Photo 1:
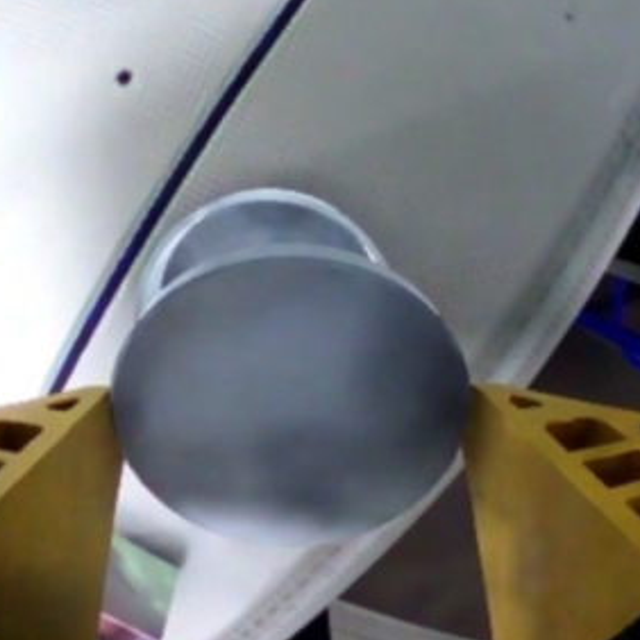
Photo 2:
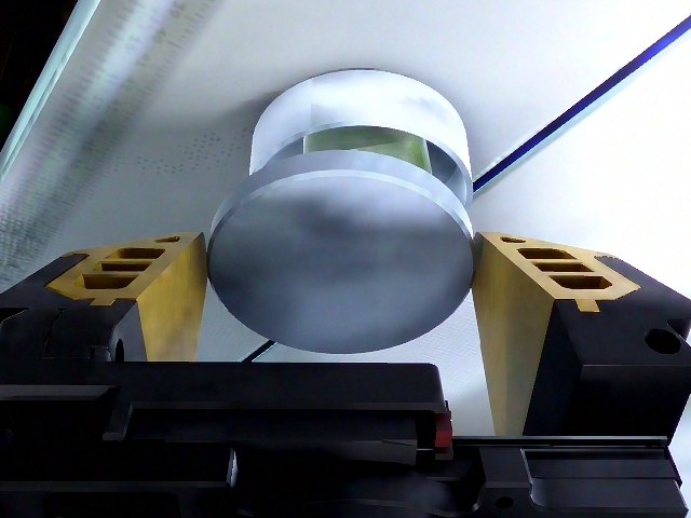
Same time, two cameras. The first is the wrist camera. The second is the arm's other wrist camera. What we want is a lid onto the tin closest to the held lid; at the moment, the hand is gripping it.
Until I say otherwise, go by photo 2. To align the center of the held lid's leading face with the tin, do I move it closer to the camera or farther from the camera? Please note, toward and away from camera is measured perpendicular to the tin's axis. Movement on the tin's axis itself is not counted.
Farther
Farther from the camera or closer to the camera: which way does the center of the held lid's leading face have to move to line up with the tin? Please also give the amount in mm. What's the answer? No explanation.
9.1 mm farther
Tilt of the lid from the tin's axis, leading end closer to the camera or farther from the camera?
Farther
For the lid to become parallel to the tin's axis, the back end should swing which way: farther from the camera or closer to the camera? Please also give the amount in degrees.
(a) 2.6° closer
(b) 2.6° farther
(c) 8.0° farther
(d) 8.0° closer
c
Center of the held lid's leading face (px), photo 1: (290, 410)
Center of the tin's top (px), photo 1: (266, 329)
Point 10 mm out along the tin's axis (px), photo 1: (264, 343)
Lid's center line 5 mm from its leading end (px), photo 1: (290, 425)
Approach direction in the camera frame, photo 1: [-0.01, -0.12, 0.99]
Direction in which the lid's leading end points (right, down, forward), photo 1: [-0.01, -0.26, 0.97]
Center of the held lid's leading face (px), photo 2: (341, 253)
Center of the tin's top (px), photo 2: (360, 201)
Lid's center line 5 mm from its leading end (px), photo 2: (341, 267)
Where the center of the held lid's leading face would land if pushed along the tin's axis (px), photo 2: (341, 181)
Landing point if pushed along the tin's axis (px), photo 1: (290, 363)
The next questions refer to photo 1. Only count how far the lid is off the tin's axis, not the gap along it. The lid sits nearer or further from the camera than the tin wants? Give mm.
Further, 8.4 mm.
